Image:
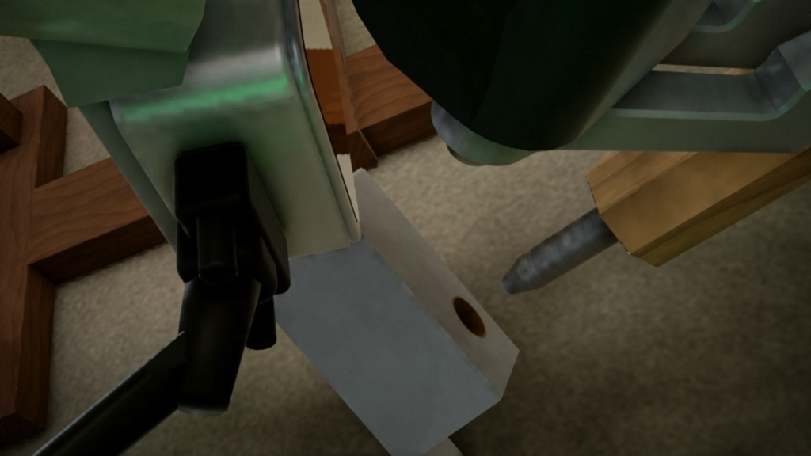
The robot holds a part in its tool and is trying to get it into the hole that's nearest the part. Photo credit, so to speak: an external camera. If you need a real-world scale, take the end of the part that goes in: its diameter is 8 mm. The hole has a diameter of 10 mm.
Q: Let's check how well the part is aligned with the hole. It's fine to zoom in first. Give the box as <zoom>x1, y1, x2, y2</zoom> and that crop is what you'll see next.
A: <zoom>380, 190, 590, 400</zoom>
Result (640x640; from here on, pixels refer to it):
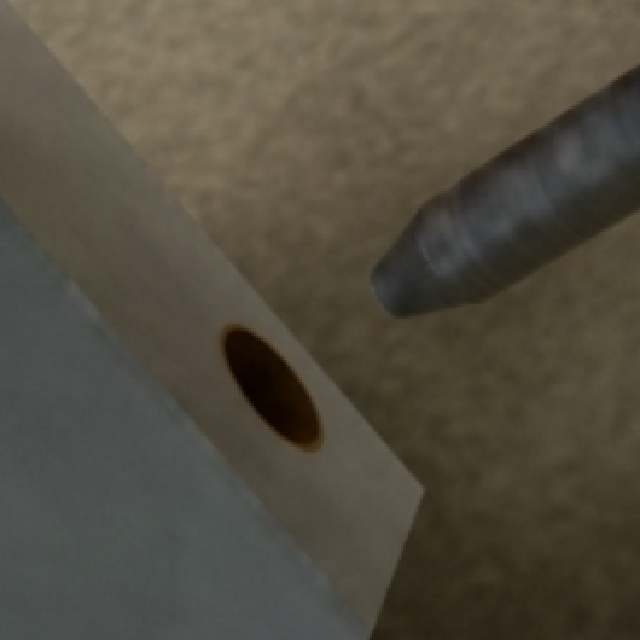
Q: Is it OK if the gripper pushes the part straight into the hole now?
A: Not yet. Tilt the part's back end 4° up in the image and 11° farther from the camera, pivoting on its leading end. Move the part 6 mm farther from the camera. Then guide it straight in.
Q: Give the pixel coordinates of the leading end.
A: (388, 294)
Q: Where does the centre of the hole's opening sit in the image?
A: (272, 387)
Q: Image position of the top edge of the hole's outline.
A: (230, 331)
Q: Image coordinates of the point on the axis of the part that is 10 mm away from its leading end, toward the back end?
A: (499, 224)
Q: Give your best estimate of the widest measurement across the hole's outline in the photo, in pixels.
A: 140
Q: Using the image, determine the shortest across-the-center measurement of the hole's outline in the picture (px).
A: 52
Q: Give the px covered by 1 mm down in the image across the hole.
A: 14.0
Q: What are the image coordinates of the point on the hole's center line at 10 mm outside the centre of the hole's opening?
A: (377, 308)
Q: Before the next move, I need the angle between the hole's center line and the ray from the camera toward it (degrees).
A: 68
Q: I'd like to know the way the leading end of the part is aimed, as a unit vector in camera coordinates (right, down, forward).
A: [-0.68, 0.49, 0.54]
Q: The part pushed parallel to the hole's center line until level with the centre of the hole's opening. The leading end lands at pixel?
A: (245, 401)
